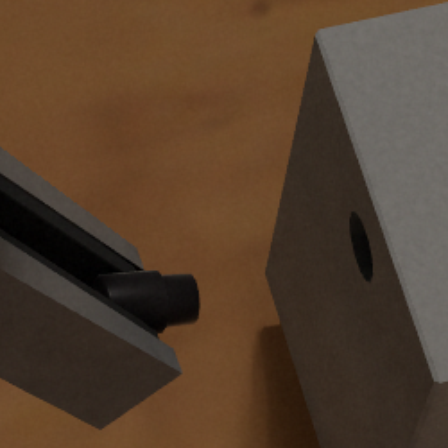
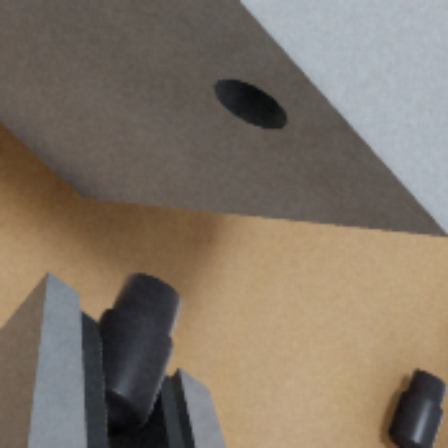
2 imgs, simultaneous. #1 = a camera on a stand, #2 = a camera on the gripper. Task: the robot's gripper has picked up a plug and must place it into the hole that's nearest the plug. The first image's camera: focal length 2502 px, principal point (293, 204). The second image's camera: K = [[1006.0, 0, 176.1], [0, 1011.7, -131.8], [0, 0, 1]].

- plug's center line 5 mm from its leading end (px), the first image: (154, 301)
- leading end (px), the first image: (191, 298)
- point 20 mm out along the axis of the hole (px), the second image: (169, 262)
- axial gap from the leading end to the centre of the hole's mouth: 23.0 mm
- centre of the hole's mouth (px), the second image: (250, 104)
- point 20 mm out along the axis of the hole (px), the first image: (212, 281)
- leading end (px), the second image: (153, 292)
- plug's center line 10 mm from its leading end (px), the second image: (115, 385)
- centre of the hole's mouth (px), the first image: (361, 246)
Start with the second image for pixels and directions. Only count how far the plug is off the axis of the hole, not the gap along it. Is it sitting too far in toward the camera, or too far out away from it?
Too far out away from it
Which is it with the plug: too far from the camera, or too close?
Too far from the camera, 1.8 mm.
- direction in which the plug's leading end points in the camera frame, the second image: [0.35, -0.59, 0.73]
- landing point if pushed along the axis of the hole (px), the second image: (246, 110)
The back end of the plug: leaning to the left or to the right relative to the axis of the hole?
right
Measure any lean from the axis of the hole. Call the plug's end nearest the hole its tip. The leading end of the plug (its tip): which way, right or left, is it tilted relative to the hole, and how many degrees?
Left, 5°
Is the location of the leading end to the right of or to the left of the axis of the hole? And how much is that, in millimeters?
left, 0.1 mm
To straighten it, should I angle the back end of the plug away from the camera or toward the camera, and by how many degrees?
Away from the camera, 12 degrees
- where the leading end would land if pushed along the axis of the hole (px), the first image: (362, 258)
